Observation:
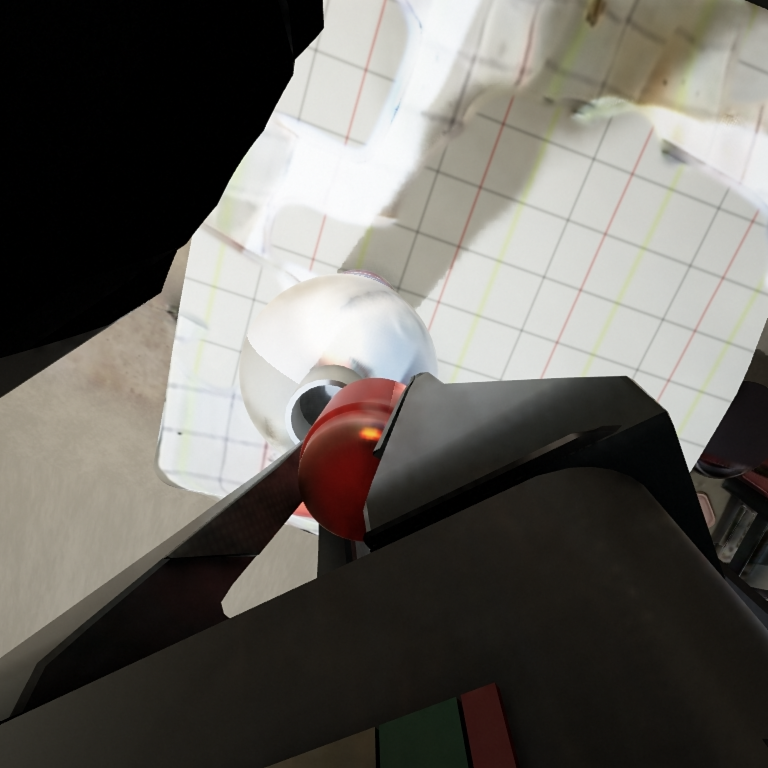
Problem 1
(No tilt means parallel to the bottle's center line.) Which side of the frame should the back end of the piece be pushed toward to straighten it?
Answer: Right
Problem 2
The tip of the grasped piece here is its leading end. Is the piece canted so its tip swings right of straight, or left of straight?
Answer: Right
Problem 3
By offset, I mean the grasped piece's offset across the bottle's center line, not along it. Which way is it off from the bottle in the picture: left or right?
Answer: Right
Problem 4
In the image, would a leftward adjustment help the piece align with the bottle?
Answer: Yes
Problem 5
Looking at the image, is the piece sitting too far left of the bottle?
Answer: No
